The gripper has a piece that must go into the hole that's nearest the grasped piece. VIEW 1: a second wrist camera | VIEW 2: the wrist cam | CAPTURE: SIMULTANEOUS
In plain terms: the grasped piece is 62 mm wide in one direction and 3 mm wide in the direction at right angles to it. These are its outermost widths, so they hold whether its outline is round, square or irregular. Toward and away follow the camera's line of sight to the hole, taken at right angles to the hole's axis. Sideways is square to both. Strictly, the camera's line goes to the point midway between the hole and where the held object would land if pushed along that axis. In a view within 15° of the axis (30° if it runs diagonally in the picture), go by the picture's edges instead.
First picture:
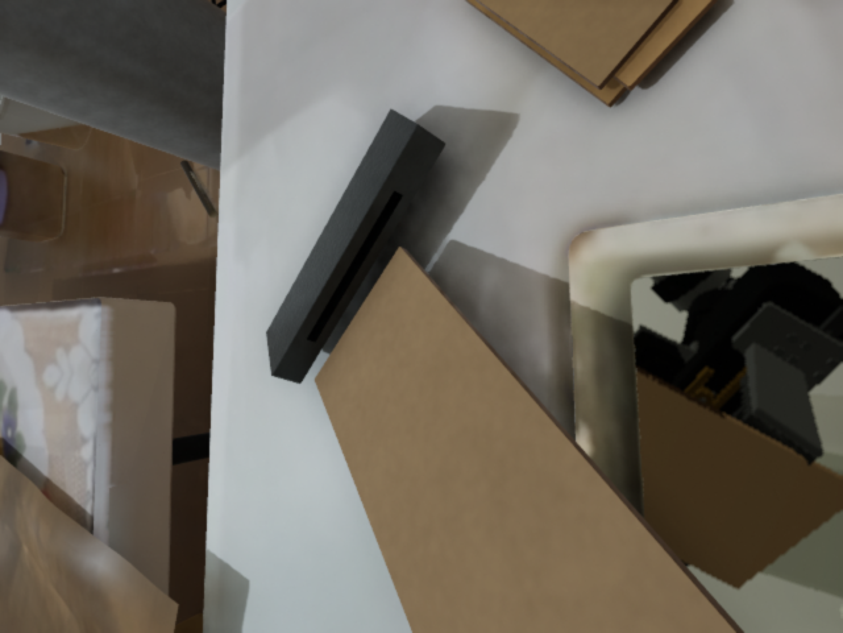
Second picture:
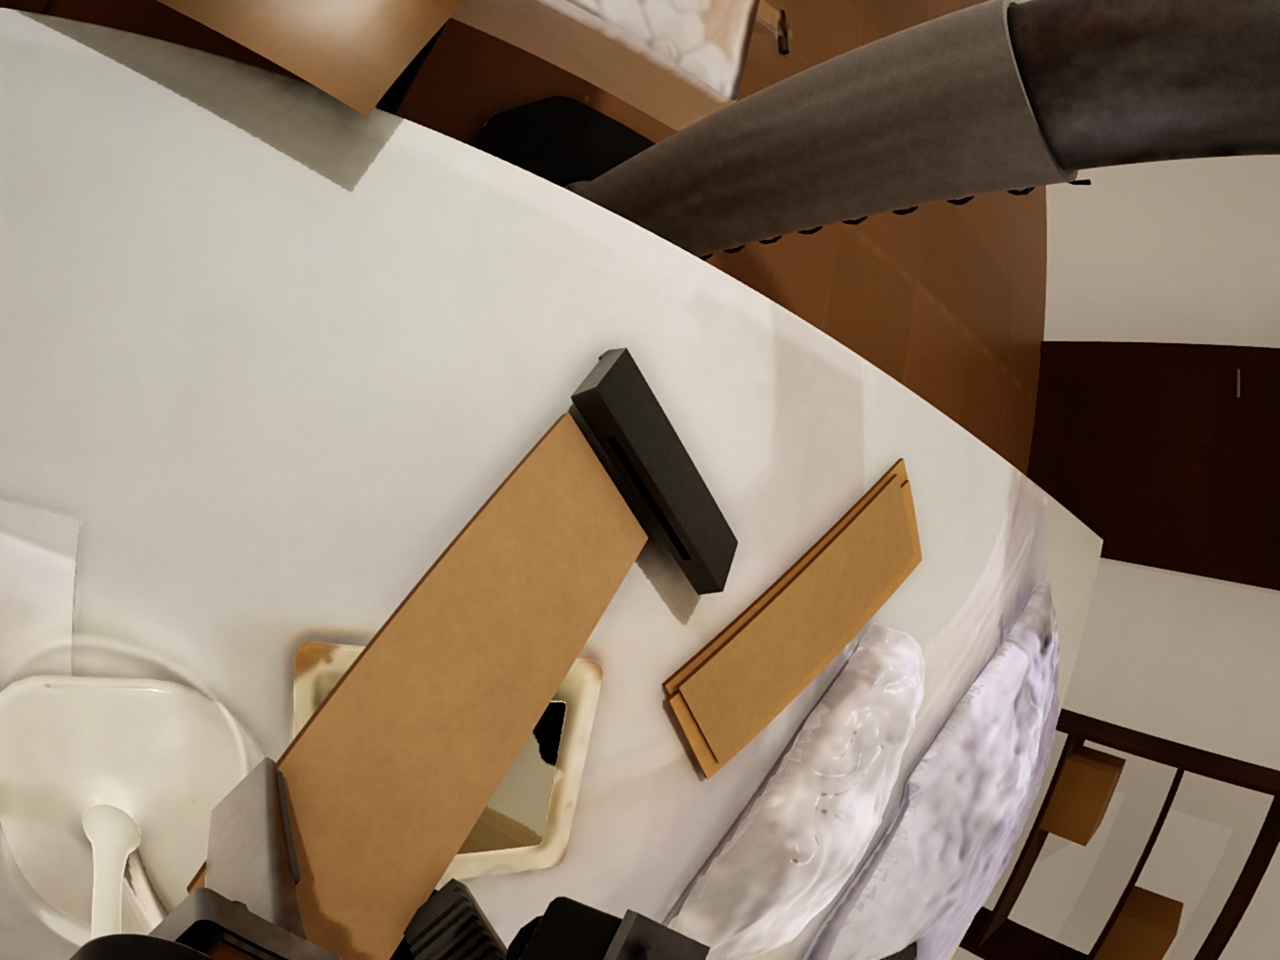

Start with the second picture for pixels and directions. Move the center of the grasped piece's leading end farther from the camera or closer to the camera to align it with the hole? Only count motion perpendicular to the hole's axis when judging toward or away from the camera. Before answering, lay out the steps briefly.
The second picture: leading end at (607, 478), hole at (651, 502)
The first picture: leading end at (358, 316), hole at (352, 270)
Let g be the gap along the axis, d the offset away from the second picture's camera, and s the offset to the right in the second picture
s ≈ -18.8 mm
In the second picture it looks -0.8 mm out along the axis: 0.71 g + 0.7 d + 0.04 s = -0.8
In the first picture it looks -5.6 mm across the axis (right is positive): 0.97 d + 0.26 s = -5.6
Solving: g = 0.7 mm, d = -0.7 mm
=> farther
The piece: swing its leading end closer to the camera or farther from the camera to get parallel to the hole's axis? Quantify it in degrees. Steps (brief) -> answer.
If it were straight, the piece would be seen about 45° from end-on
It's seen about 51° from end-on
Its tail end leans 51 - 45 = 6° farther from the camera, so its leading end points closer to the camera
=> farther, 6 deg
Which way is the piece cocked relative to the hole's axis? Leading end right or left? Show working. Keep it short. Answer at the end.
Leading end at (607, 478)
50 mm back along its center line: (539, 574)
If it were straight, that would be at (552, 573)
The difference has a component of 11.2 px left
At about 3.06 px/mm, that's 11.2 / 3.06 = 3.7 mm
Its tail end leans asin(3.7 / 50) = 4° that way, so its leading end points right
=> right
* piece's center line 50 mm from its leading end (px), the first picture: (411, 409)
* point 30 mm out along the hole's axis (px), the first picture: (373, 313)
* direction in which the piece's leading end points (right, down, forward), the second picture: [0.42, -0.63, 0.66]
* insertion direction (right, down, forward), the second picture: [0.32, -0.61, 0.72]
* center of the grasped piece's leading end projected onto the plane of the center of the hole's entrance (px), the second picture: (608, 477)
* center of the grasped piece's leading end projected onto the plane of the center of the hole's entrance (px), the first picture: (357, 316)
